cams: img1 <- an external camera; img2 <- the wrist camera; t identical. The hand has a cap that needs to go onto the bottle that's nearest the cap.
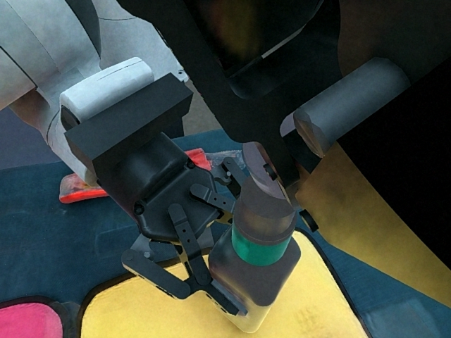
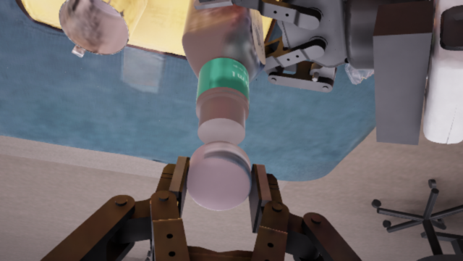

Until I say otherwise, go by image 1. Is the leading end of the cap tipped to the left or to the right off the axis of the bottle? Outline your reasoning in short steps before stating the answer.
Leading end at (290, 161)
10 mm back along its center line: (287, 151)
If it were straight, that would be at (294, 147)
The difference has a component of 6.1 px to the left
At about 2.24 px/mm, that's 6.1 / 2.24 = 2.7 mm
Its rear end leans asin(2.7 / 10) = 16° that way, so its leading end points to the right
=> Right
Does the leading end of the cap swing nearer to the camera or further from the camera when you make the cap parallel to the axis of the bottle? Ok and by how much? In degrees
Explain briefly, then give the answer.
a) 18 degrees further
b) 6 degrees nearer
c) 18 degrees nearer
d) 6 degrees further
Leading end at (290, 161)
10 mm back along its center line: (287, 151)
If it were straight, that would be at (294, 147)
The difference has a component of 4.7 px nearer to the camera
At about 1.53 px/mm, that's 4.7 / 1.53 = 3.1 mm
Its rear end leans asin(3.1 / 10) = 18° that way, so its leading end points further from the camera
=> c
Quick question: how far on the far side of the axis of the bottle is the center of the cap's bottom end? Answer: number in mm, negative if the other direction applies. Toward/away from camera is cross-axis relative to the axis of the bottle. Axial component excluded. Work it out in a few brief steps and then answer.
Image 1: leading end at (290, 161), bottle at (270, 192)
Image 2: leading end at (219, 167), bottle at (221, 134)
Let g be the gap along the axis, d the offset away from image 1's camera, and s the offset to the right in image 1
s ≈ 5.3 mm
In image 1 it looks 17.0 mm out along the axis: 0.59 g + 0.81 d - 0.02 s = 17.0
In image 2 it looks 0.2 mm across the axis (right is positive): 0.66 d - 0.75 s = 0.2
Solving: g = 20.3 mm, d = 6.3 mm
=> +6.3
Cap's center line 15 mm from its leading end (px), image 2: (219, 181)
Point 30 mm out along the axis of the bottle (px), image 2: (219, 173)
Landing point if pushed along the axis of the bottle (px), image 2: (221, 141)
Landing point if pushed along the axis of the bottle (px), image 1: (282, 186)
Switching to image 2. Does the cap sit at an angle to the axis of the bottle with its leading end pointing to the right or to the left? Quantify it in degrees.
0 degrees
